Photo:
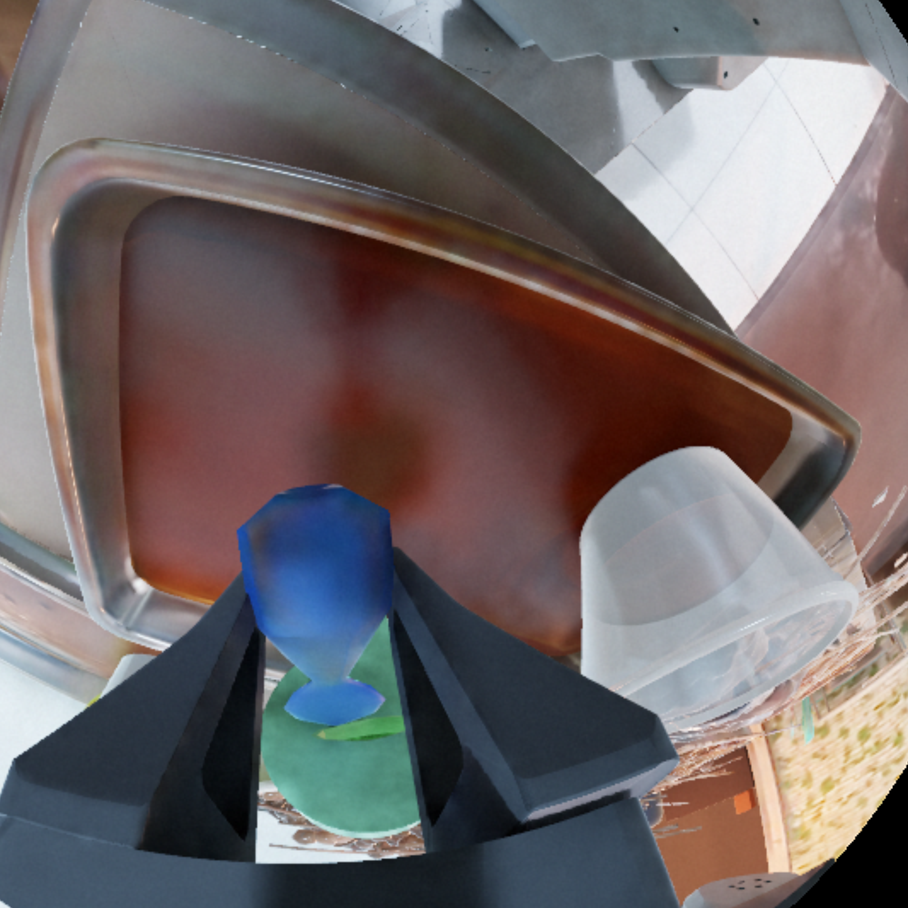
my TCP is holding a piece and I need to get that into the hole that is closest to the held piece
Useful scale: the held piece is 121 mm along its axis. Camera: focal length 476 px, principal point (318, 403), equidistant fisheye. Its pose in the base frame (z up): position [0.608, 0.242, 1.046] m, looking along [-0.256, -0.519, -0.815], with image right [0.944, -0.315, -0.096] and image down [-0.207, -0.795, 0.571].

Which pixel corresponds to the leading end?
(337, 721)
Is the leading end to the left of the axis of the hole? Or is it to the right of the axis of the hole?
left
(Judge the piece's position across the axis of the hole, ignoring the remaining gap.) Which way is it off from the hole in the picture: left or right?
Left
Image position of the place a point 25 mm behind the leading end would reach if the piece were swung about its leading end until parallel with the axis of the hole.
(334, 700)
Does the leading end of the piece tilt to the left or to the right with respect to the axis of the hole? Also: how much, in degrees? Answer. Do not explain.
0°
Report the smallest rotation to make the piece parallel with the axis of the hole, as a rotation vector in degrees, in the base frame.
[0, 0, 0]
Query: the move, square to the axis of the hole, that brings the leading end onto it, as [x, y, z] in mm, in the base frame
[11.7, -3.0, 2.2]
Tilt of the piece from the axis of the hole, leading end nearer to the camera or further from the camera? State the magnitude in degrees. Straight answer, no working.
0°
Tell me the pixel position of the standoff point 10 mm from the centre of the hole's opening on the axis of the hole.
(370, 721)
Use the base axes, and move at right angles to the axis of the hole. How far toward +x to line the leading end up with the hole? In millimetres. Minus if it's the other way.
11.7
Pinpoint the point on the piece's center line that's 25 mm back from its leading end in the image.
(334, 700)
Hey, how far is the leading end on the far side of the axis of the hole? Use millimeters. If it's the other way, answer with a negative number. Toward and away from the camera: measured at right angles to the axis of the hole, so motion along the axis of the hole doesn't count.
3.4
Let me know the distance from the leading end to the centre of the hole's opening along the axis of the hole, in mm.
1.4
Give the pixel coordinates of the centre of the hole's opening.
(369, 729)
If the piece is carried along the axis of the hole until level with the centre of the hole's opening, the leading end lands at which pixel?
(337, 722)
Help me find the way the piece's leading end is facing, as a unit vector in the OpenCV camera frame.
[0.06, 0.82, 0.57]
